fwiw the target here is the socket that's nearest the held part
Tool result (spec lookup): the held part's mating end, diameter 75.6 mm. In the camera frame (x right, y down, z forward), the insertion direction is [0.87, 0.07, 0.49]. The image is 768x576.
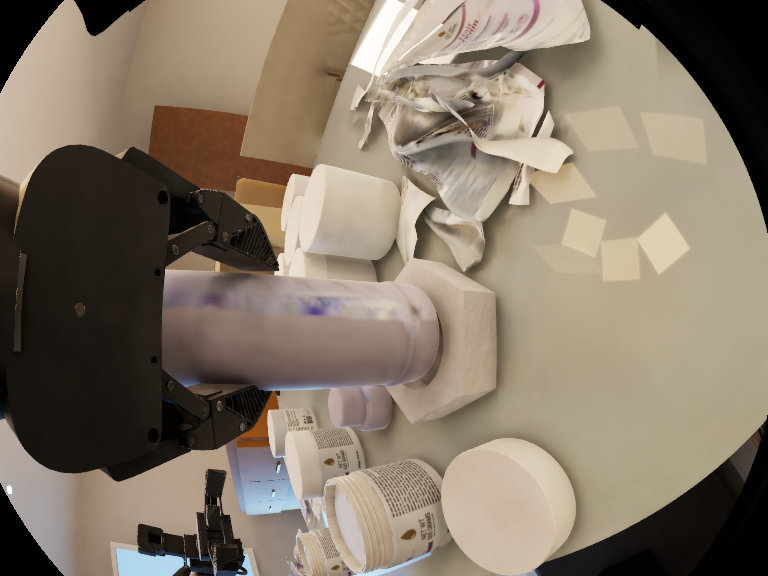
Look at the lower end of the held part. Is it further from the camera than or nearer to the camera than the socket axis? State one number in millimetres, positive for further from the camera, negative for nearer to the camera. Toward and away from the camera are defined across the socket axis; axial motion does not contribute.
-6
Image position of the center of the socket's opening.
[411, 341]
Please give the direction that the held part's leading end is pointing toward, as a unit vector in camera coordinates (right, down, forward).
[0.87, 0.07, 0.49]
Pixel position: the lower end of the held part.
[411, 333]
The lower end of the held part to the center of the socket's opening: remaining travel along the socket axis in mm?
3 mm
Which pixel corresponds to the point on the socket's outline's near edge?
[443, 341]
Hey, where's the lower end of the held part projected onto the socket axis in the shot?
[407, 341]
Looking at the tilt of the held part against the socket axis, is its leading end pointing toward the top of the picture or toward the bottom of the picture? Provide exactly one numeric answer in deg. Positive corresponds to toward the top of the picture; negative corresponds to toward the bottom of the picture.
0
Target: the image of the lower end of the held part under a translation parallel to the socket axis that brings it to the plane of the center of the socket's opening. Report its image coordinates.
[415, 333]
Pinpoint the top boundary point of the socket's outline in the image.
[410, 293]
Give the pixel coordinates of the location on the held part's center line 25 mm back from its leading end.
[383, 333]
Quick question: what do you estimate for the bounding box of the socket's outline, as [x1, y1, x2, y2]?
[387, 293, 443, 389]
